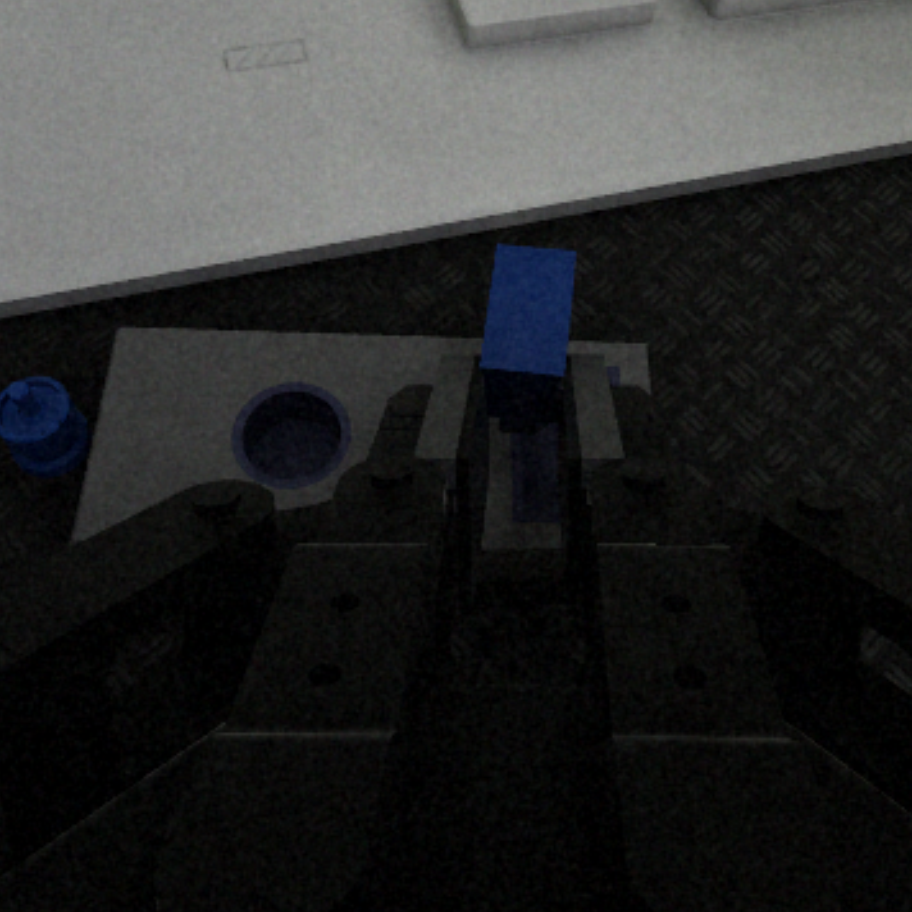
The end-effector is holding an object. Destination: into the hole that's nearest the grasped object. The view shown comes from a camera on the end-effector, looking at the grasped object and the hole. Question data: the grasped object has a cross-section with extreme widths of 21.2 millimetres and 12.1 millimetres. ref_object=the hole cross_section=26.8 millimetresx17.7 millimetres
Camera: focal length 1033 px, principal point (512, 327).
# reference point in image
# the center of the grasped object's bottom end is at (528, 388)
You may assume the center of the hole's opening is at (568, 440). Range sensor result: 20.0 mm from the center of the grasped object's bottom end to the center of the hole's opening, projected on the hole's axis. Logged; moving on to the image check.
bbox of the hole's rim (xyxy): [519, 375, 620, 509]
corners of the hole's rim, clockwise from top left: (519, 375), (610, 378), (620, 509), (522, 508)
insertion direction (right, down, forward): [-0.08, 0.52, 0.85]
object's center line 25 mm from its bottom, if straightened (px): (544, 308)
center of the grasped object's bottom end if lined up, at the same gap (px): (583, 390)
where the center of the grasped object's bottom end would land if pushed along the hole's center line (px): (517, 439)
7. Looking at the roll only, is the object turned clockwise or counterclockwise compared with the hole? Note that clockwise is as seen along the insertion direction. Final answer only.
clockwise
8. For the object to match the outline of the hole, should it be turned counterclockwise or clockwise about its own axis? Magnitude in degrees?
counterclockwise, 7.1°
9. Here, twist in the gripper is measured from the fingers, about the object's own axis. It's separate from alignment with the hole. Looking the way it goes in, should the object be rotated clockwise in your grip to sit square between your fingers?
No
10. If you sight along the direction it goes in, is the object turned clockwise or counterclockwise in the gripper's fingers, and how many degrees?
Clockwise, 5.6 degrees
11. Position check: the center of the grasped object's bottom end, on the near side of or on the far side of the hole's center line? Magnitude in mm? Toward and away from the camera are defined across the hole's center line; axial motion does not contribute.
near side, 2 mm
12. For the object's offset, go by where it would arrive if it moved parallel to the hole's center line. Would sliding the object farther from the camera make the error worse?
No
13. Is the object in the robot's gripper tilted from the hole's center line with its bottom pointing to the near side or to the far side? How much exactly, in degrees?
far side, 4.1°
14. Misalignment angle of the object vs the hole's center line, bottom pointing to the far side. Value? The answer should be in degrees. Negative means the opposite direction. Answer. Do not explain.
+4.1
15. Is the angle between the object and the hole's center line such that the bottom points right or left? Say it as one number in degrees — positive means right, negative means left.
+4.5
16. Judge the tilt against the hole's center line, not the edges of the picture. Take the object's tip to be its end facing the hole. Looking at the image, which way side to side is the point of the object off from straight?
Right
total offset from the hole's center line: 9 mm
